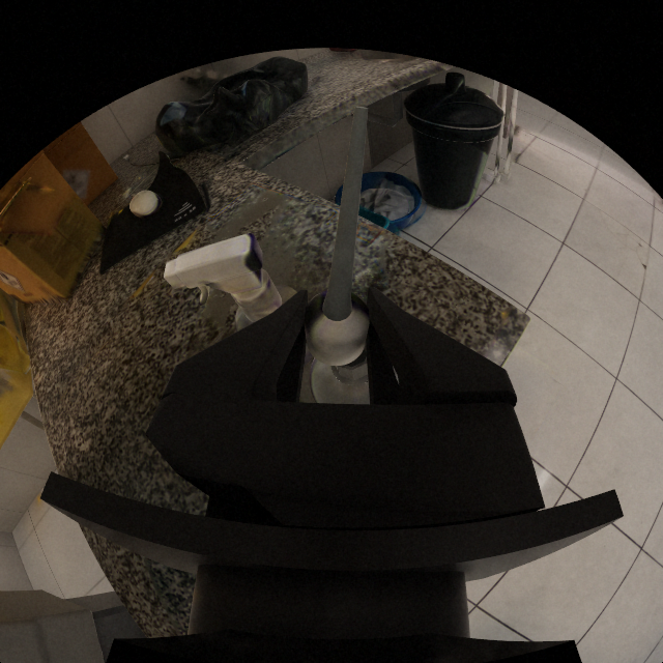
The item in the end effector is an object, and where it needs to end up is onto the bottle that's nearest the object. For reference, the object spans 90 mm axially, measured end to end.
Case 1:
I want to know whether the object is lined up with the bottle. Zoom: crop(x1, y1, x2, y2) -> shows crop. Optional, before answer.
crop(220, 180, 450, 410)
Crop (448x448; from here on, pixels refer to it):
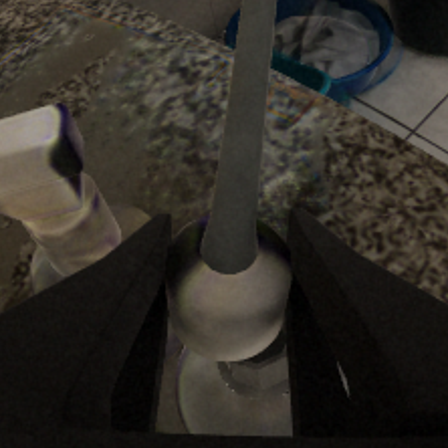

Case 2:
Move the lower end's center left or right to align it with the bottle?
Right

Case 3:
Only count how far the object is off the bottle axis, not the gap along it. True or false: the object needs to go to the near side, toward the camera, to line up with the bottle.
False

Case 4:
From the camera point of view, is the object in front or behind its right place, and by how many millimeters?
In front, 0.9 mm

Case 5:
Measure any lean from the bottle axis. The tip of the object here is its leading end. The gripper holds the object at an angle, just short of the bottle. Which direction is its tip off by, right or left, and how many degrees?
Left, 10 degrees

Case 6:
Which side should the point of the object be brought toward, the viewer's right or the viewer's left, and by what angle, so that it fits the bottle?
The viewer's right, 10°

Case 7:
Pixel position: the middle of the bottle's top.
(255, 330)

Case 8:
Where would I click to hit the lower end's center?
(226, 308)

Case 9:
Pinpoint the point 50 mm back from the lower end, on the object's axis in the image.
(234, 152)

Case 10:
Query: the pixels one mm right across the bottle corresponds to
4.1

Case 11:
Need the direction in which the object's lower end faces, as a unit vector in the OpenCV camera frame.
[-0.01, 0.49, 0.87]

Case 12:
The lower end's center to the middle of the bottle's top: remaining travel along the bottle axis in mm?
16.9 mm

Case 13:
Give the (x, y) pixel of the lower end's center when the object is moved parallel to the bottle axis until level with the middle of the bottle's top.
(236, 339)

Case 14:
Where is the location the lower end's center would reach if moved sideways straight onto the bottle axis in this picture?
(247, 298)
